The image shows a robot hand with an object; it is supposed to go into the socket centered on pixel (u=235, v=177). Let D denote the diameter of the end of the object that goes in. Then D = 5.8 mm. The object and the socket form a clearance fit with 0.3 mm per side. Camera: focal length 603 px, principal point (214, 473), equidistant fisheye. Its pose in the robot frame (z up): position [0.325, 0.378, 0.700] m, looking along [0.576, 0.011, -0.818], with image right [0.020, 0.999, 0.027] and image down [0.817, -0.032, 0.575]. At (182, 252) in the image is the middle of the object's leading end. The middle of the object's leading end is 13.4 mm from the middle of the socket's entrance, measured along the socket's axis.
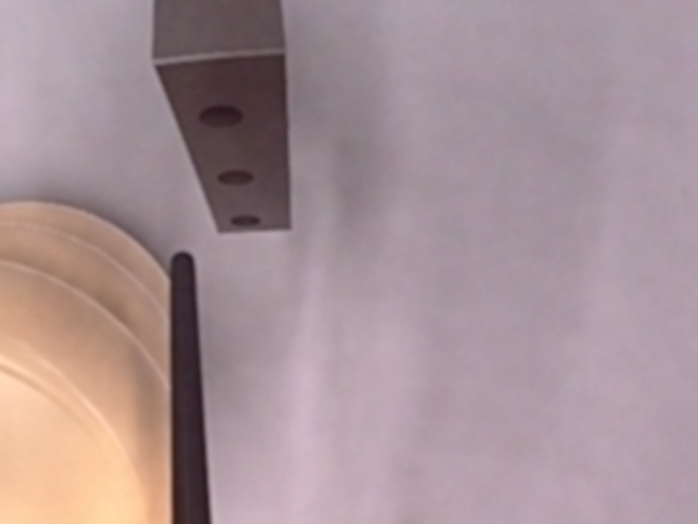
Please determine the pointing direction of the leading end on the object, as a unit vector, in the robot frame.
[-0.75, -0.01, -0.66]
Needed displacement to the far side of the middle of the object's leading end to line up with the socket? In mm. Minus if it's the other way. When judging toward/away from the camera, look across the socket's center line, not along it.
-2.0
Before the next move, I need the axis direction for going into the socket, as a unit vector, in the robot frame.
[-0.84, 0.01, -0.54]
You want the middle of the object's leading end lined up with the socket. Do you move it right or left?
right
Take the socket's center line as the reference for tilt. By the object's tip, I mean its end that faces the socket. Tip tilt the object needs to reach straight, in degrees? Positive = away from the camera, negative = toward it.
-8°
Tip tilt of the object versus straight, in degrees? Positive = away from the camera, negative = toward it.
+8°
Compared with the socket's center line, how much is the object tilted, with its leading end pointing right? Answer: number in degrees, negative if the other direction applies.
-1
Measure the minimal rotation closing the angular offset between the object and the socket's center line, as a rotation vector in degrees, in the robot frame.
[1, 8, -1]
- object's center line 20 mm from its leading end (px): (185, 361)
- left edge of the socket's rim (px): (217, 178)
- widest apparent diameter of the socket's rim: 37 px
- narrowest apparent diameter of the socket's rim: 15 px
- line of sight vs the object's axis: 63°
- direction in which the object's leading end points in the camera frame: [-0.04, -0.99, 0.11]
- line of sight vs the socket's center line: 64°
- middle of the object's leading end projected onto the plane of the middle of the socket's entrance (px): (181, 183)
